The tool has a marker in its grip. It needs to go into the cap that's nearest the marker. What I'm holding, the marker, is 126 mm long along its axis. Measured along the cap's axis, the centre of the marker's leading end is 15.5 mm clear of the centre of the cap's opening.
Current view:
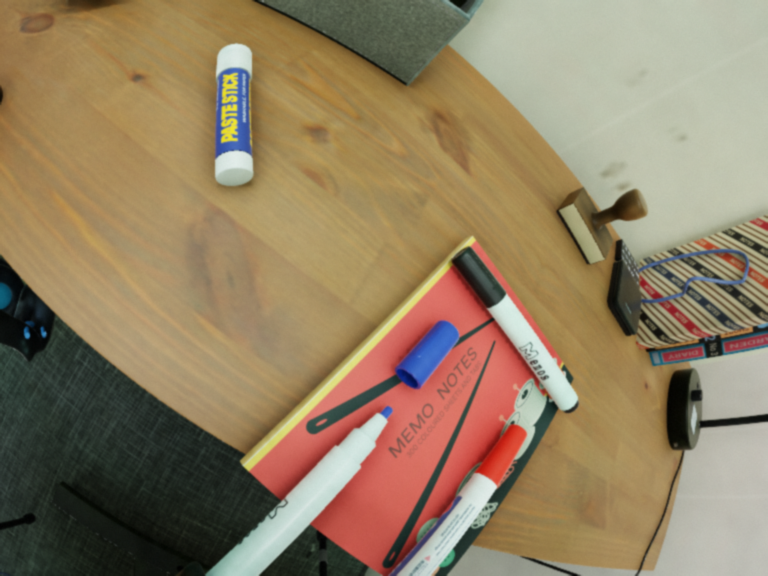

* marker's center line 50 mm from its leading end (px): (314, 491)
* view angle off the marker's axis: 72.6°
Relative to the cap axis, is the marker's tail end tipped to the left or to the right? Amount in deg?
right, 0.9°
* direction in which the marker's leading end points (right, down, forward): [0.62, -0.59, 0.51]
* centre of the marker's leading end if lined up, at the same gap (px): (386, 402)
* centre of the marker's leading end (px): (390, 407)
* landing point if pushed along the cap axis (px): (411, 383)
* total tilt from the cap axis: 0.9°
